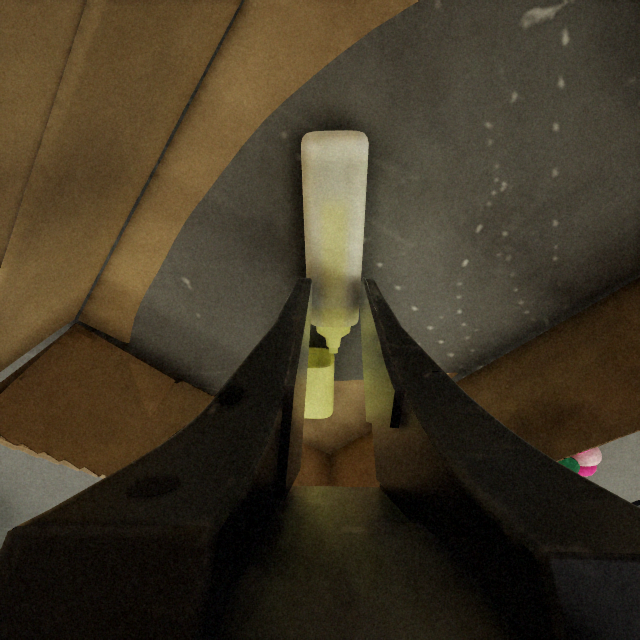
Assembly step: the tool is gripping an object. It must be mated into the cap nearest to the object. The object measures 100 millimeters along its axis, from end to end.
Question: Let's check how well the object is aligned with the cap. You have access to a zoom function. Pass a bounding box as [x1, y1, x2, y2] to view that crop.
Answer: [260, 250, 410, 400]
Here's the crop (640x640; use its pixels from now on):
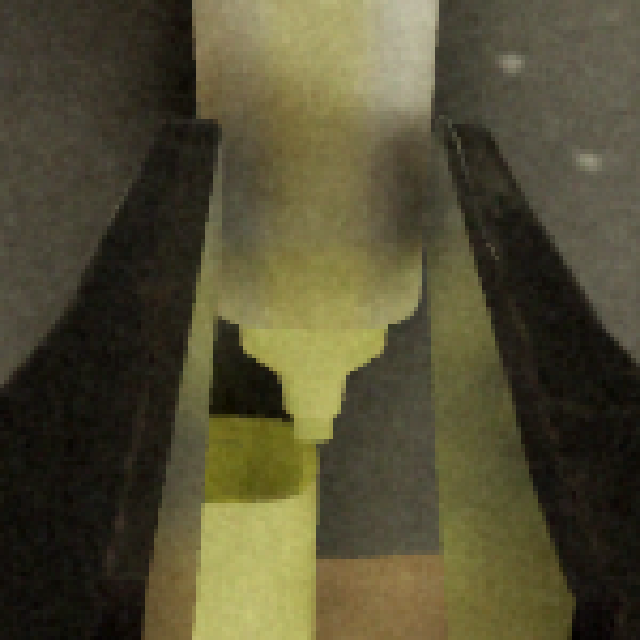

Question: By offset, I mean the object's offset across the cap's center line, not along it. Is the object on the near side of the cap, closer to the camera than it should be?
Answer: No

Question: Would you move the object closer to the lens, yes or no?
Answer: Yes

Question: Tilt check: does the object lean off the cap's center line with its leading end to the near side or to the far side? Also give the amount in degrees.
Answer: far side, 1 deg

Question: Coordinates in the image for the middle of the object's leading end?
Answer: (312, 437)

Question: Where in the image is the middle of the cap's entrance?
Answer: (219, 458)

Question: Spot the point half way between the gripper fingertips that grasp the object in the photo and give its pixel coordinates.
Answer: (318, 114)

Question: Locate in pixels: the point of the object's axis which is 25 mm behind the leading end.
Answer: (313, 272)

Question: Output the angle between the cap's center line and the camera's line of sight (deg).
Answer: 47 deg

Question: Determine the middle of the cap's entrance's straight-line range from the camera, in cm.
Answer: 17.0 cm

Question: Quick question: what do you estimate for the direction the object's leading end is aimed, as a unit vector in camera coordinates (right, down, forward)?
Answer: [0.02, 0.79, 0.61]

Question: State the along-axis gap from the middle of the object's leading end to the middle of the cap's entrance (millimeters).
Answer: 2 mm

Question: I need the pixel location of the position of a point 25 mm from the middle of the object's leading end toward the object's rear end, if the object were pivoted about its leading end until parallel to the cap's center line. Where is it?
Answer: (313, 269)

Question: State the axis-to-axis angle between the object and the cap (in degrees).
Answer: 1 deg
